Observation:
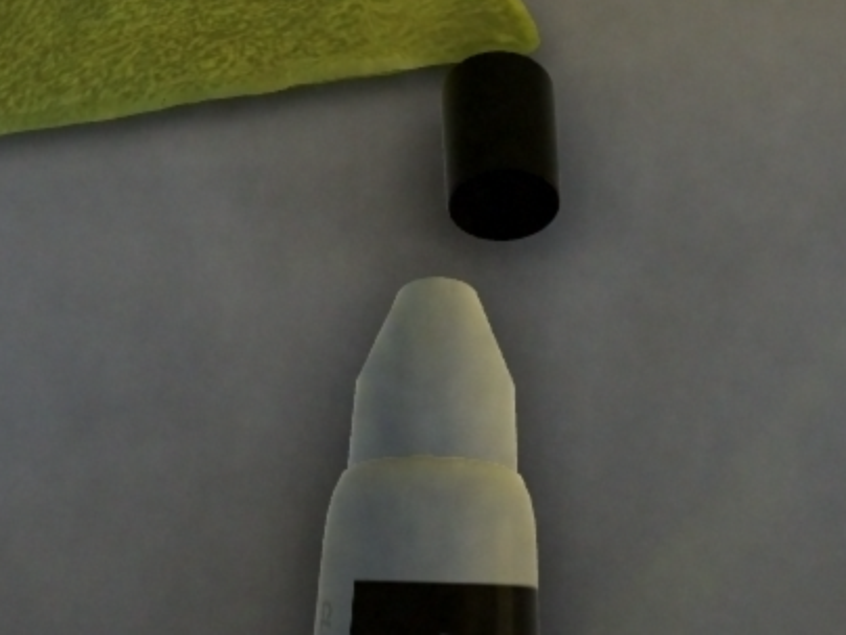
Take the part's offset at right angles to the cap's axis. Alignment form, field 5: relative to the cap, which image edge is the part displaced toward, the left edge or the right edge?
Left edge

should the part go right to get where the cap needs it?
yes

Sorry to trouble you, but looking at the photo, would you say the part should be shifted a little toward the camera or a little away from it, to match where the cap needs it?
away

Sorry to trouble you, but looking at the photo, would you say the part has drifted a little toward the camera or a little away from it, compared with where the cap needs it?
toward

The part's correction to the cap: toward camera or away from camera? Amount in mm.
Away from camera, 10 mm.
